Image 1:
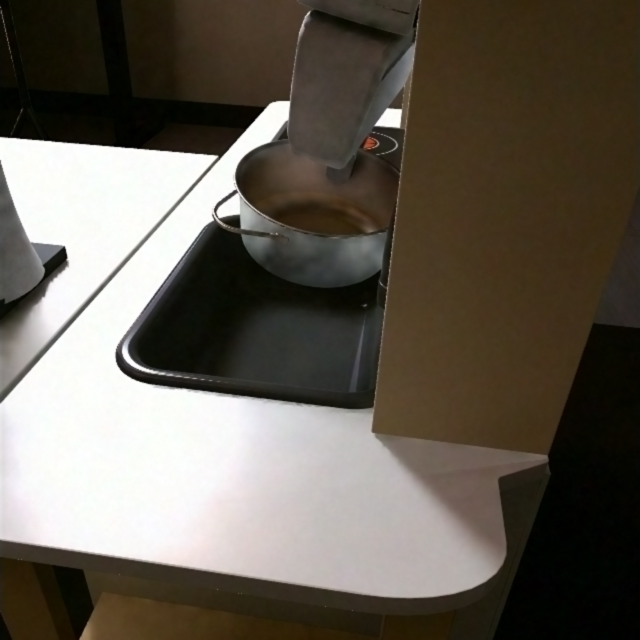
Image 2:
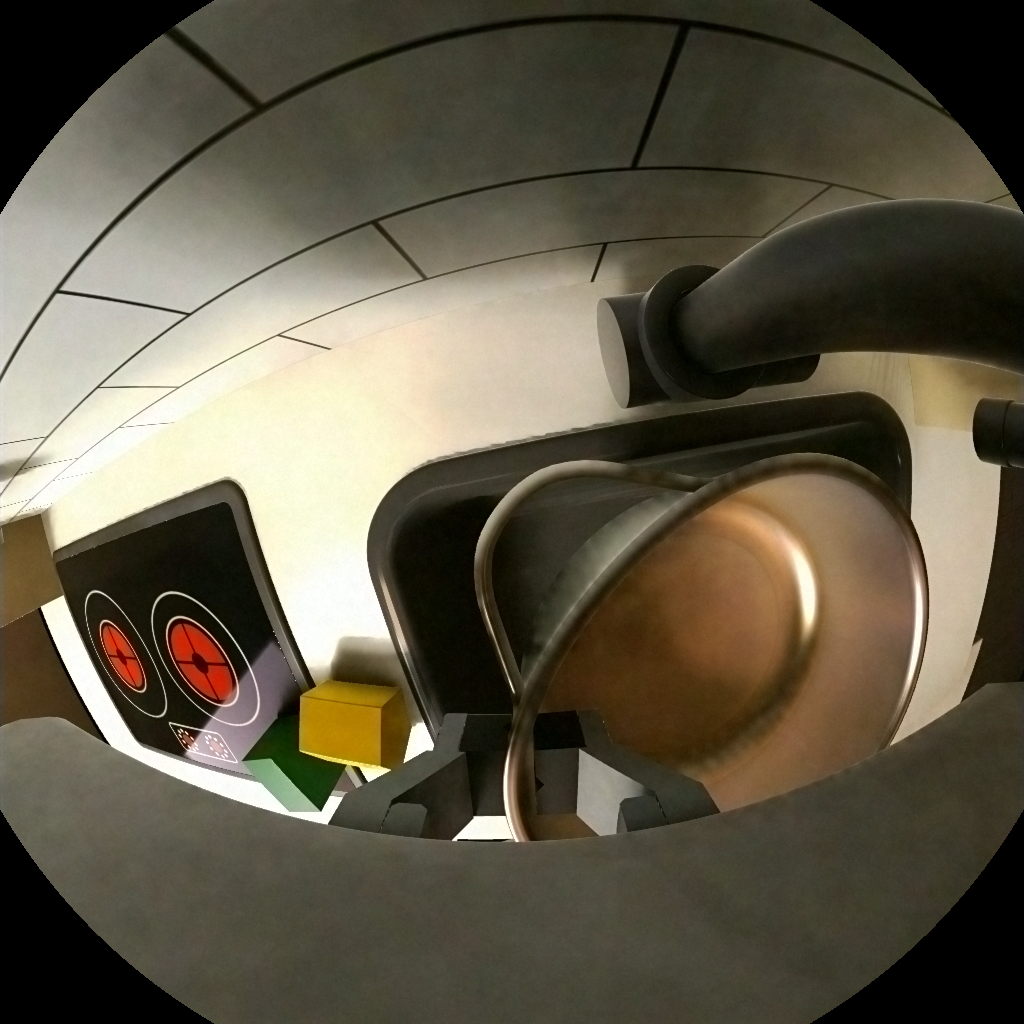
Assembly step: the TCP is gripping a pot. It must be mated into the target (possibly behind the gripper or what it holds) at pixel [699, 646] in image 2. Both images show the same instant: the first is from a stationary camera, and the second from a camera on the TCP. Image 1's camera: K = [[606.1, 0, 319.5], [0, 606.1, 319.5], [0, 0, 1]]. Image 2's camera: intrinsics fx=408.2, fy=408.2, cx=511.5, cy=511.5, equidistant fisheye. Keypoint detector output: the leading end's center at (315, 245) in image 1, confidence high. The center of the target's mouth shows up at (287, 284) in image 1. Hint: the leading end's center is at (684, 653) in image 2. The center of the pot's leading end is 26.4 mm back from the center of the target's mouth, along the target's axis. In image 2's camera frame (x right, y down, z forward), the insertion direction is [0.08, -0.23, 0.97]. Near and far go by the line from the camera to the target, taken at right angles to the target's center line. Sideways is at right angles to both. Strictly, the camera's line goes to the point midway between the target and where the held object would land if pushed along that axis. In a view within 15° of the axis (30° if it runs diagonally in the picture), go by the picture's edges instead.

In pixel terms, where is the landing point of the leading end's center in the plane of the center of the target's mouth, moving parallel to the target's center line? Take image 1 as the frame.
(313, 277)
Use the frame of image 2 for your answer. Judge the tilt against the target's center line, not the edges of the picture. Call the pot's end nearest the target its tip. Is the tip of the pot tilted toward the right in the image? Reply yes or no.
no
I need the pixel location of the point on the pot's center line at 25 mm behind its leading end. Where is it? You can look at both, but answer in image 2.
(722, 687)
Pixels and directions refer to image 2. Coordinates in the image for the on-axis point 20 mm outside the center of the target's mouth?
(716, 674)
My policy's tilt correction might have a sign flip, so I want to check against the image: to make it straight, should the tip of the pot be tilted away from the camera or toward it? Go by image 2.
The tip should be tilted toward the camera.
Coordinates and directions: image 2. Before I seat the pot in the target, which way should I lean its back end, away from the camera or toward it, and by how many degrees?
Away from the camera, by 3 degrees.
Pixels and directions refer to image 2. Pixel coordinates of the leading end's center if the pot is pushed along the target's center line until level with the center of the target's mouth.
(663, 616)
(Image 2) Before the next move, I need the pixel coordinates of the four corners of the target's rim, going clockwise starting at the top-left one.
(368, 505), (902, 409), (869, 706), (475, 801)
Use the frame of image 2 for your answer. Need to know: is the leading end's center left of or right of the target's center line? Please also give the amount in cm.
0.59 cm left
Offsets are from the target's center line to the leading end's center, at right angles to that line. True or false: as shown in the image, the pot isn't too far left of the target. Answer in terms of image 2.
False
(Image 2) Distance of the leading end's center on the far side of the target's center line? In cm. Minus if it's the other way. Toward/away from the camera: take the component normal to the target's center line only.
-2.19
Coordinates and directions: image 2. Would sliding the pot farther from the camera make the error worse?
No
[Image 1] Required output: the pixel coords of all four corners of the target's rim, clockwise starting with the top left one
(222, 214), (402, 231), (390, 397), (116, 364)
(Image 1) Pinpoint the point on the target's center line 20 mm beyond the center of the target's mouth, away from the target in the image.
(287, 260)
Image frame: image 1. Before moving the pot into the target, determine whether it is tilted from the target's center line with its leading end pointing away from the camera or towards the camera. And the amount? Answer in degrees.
11° away
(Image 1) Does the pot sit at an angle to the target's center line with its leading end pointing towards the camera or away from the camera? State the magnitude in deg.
11° away
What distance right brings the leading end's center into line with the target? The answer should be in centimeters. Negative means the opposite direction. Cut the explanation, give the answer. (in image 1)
-1.97
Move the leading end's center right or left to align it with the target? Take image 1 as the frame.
left
